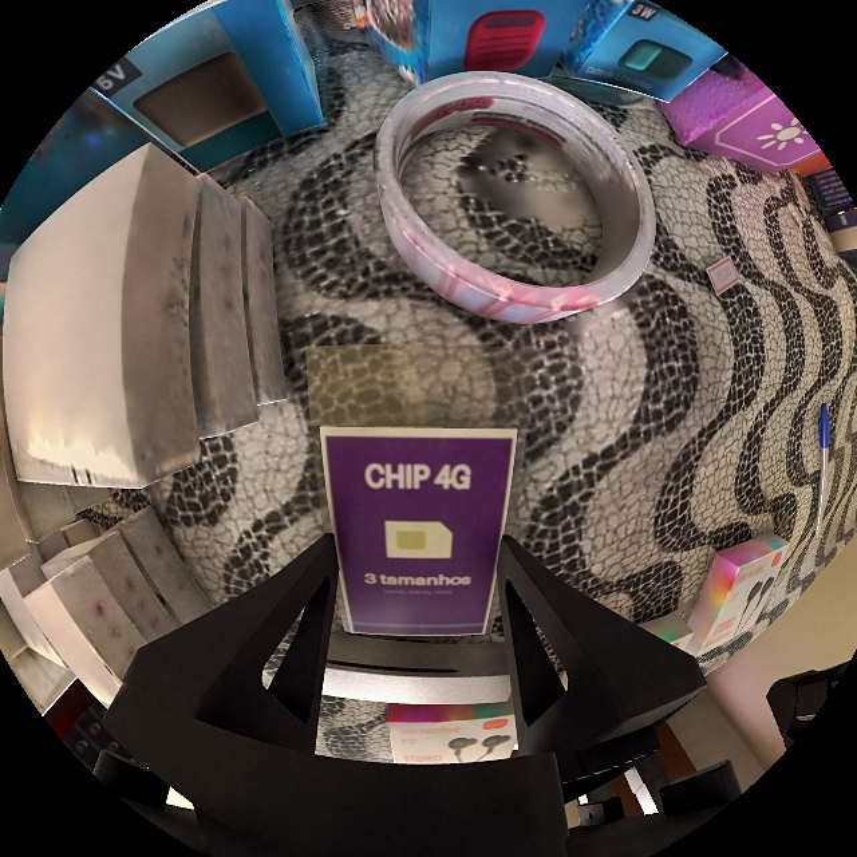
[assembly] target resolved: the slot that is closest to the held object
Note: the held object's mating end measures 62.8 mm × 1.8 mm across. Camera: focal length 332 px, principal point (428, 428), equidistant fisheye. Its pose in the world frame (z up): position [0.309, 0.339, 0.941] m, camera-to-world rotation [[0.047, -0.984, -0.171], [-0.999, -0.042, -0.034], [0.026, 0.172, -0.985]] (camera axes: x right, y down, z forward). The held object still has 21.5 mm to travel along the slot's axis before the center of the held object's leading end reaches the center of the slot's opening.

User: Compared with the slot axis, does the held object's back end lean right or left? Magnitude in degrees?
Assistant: left, 3.3°

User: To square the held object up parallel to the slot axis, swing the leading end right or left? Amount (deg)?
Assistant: left, 3.3°

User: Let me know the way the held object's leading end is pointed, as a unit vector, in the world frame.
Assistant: [-0.99, -0.03, -0.14]

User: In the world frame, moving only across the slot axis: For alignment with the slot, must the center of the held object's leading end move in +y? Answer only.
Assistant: yes

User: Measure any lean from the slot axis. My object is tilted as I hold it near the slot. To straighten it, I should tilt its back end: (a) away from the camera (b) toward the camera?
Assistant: a

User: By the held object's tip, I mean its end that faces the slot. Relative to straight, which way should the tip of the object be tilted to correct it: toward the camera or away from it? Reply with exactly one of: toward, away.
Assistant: toward

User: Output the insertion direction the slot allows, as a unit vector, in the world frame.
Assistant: [-1.00, 0.03, 0.00]

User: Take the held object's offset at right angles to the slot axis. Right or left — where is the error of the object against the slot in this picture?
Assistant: Right

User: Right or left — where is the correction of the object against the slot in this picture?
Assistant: Left

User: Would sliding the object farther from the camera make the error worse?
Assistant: Yes

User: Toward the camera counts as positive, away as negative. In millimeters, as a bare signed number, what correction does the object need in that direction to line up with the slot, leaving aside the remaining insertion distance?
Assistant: 3.5
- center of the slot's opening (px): (389, 668)
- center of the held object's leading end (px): (417, 634)
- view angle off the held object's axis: 36.6°
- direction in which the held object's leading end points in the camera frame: [-0.02, 0.95, 0.31]
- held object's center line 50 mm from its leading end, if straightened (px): (426, 535)
